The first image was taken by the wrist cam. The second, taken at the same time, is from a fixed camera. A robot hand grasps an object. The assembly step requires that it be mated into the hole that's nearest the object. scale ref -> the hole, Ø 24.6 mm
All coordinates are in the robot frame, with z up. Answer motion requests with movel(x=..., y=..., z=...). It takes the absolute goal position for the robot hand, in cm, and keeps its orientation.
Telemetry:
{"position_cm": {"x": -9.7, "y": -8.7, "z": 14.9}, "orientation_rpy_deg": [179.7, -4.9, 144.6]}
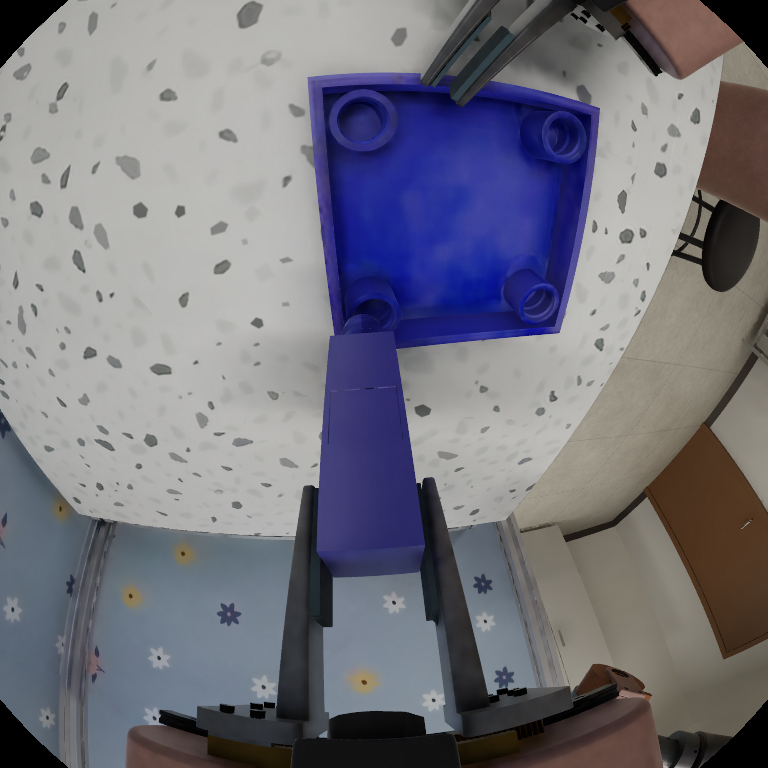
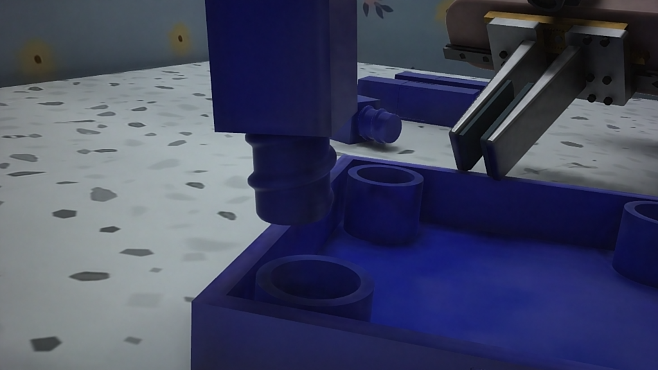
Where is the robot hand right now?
{"x": -9.7, "y": -8.7, "z": 14.9}
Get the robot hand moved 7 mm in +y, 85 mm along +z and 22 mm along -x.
movel(x=-11.9, y=-8.0, z=23.4)
